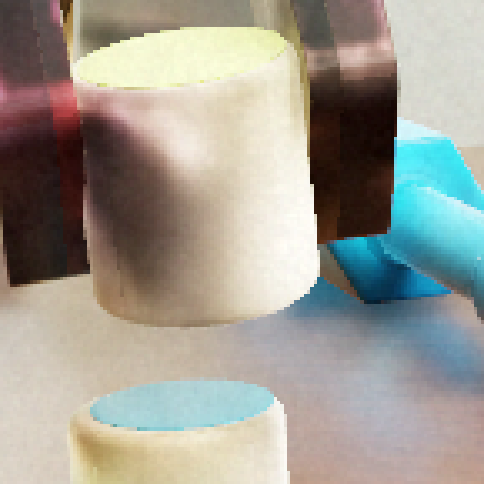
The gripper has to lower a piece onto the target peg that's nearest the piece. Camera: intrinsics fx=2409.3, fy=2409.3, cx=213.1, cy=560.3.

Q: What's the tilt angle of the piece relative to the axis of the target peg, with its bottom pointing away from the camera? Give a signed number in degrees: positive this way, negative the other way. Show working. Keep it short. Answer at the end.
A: Bottom at [207, 289]
10 mm back along its center line: [193, 172]
If it were straight, that would be at [198, 167]
The difference has a component of 3.1 px closer to the camera
At about 2.04 px/mm, that's 3.1 / 2.04 = 1.5 mm
Its back end leans asin(1.5 / 10) = 9° that way, so its bottom points farther from the camera
Answer: 9
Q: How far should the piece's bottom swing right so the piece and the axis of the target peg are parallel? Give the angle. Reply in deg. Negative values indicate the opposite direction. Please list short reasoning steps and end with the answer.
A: Bottom at [207, 289]
10 mm back along its center line: [193, 172]
If it were straight, that would be at [198, 167]
The difference has a component of 5.7 px left
At about 12.5 px/mm, that's 5.7 / 12.5 = 0.5 mm
Its back end leans asin(0.5 / 10) = 3° that way, so its bottom points right
Answer: -3
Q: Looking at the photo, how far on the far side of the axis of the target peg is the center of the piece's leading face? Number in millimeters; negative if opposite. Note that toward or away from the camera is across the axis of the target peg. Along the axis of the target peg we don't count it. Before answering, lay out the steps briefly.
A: Bottom at [207, 289], target peg at [174, 405]
Gap along the axis ≈ 9.8 mm
Pushed straight on, it lands at [215, 405]
Its miss has a component of 3.5 px closer to the camera
Scale that way ≈ 3.07 px/mm
Offset = 3.5 / 3.07 = 1.1 mm
Answer: -1.1
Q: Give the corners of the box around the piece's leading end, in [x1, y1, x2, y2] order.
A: [95, 249, 319, 332]
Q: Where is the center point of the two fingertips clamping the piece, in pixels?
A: [197, 186]
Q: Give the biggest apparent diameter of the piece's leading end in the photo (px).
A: 225 px
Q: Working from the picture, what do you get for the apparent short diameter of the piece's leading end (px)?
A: 80 px
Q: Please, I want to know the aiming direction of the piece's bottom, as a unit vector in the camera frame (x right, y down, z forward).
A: [0.11, 0.88, 0.46]
